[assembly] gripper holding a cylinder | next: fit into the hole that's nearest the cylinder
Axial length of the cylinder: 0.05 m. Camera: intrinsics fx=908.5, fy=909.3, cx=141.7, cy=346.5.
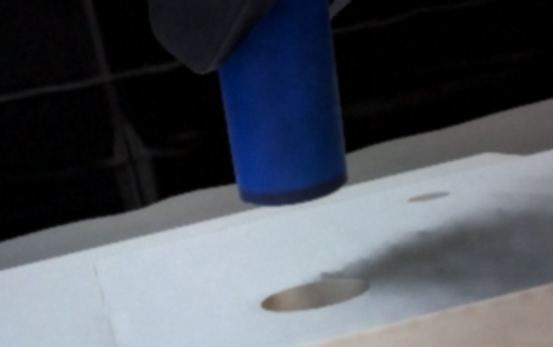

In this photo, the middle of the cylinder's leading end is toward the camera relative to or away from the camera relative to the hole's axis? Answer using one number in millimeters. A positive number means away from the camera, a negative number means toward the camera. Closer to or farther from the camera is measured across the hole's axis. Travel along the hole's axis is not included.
-2.6
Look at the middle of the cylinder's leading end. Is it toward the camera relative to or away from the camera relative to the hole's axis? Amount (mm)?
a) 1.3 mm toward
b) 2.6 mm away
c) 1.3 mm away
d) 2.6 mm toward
d
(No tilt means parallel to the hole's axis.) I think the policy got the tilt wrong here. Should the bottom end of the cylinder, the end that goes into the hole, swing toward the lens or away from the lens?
toward
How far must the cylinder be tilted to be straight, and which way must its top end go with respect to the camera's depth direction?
8 degrees, top end away from the camera
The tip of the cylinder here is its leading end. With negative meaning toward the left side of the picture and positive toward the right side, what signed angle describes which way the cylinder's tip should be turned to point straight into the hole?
+2°
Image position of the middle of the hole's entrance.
(314, 294)
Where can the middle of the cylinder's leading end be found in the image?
(293, 190)
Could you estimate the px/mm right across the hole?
6.5
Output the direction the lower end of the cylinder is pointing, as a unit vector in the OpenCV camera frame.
[0.20, 0.90, 0.39]
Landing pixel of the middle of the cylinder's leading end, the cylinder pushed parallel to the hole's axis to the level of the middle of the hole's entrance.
(313, 298)
